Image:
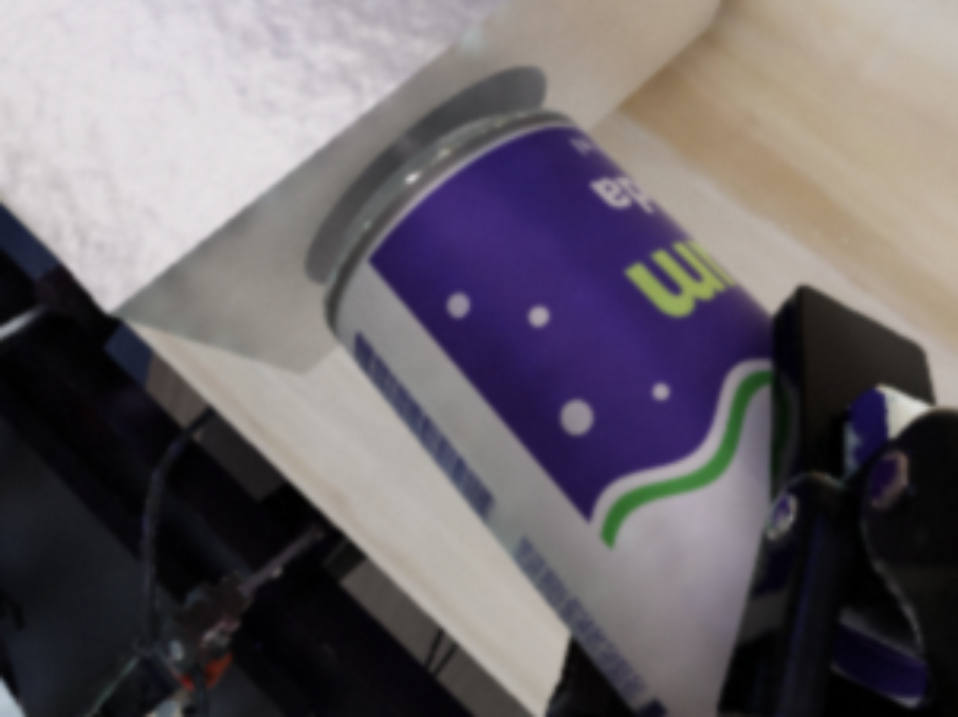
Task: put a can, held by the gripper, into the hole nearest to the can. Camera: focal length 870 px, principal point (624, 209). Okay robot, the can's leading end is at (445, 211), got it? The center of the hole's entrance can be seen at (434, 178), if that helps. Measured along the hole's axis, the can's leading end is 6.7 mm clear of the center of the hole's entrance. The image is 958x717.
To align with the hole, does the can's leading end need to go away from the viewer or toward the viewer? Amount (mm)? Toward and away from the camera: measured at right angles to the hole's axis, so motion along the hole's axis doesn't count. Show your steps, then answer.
Leading end at (445, 211), hole at (434, 178)
Gap along the axis ≈ 6.7 mm
Pushed straight in, it lands at (419, 183)
Its miss has a component of 6.4 px toward the viewer
Scale that way ≈ 1.72 px/mm
Offset = 6.4 / 1.72 = 3.7 mm
Answer: 3.7 mm away
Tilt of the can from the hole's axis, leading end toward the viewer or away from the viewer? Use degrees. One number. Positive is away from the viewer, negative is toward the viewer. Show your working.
If it were straight, the can would be seen about 75° from end-on
It's seen about 64° from end-on
Its rear end leans 75 - 64 = 11° toward the viewer, so its leading end points away from the viewer
Answer: 11
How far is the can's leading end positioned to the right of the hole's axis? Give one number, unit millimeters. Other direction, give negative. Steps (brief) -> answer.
Leading end at (445, 211), hole at (434, 178)
Gap along the axis ≈ 6.7 mm
Pushed straight in, it lands at (419, 183)
Its miss has a component of 14.4 px to the left
Scale that way ≈ 5.8 px/mm
Offset = 14.4 / 5.8 = 2.5 mm
Answer: -2.5
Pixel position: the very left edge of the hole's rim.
(316, 284)
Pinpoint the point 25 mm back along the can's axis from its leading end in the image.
(539, 315)
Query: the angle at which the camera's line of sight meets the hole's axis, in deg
73
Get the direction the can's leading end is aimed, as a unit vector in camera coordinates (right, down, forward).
[-0.67, -0.67, 0.30]
